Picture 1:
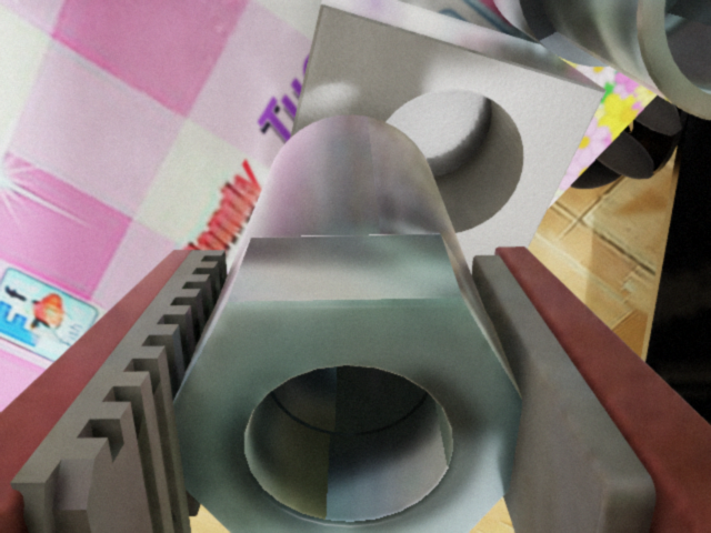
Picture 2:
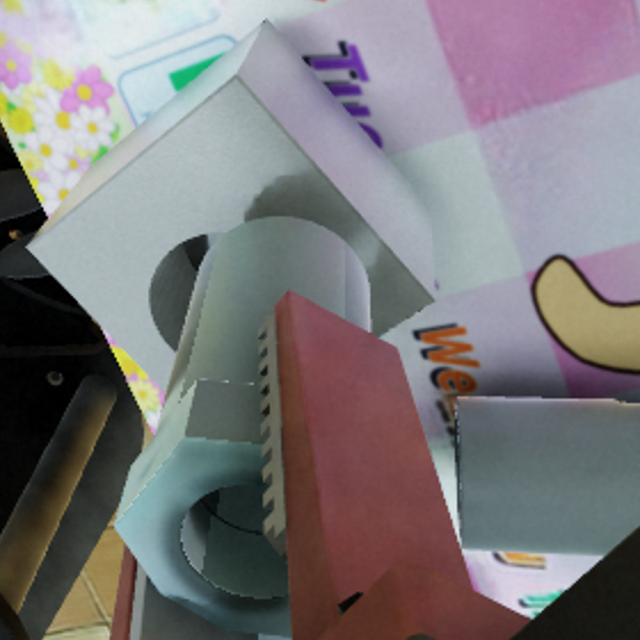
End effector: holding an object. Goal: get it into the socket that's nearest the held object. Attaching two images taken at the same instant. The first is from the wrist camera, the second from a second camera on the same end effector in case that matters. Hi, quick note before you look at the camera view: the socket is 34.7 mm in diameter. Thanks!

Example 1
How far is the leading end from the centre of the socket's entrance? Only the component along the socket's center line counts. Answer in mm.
23.9 mm
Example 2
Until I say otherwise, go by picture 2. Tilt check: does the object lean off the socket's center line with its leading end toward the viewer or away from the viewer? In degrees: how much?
Toward, 1.7°
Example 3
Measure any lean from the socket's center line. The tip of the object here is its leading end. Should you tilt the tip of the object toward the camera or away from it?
away
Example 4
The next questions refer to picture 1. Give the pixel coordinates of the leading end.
[350, 199]
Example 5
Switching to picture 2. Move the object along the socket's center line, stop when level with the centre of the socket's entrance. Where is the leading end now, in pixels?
[294, 240]
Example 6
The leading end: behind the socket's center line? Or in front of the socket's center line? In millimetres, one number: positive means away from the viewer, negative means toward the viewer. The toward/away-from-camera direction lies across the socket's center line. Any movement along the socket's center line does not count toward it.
-19.3
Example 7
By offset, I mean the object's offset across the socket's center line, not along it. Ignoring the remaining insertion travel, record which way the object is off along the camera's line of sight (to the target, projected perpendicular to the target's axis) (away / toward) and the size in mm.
Toward, 19.3 mm
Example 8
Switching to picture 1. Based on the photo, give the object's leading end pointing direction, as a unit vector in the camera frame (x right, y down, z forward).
[-0.01, -0.46, 0.89]
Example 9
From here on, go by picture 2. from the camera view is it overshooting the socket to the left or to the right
to the right
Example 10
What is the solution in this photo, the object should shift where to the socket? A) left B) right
A
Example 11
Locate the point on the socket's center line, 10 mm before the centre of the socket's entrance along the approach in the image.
[220, 328]
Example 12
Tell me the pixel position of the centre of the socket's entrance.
[227, 305]
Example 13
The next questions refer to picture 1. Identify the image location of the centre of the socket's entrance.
[446, 166]
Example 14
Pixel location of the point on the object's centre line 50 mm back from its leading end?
[349, 357]
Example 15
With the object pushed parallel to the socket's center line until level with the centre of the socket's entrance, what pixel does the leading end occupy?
[351, 155]
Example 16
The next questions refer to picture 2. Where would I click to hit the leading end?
[281, 293]
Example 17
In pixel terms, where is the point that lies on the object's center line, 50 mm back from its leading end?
[261, 471]
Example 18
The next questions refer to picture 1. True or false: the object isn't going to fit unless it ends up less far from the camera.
False
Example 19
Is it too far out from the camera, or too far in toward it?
Too far in toward the camera, 6.8 mm.
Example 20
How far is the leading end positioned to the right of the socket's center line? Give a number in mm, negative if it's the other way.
-20.5
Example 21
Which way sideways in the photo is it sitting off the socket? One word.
left
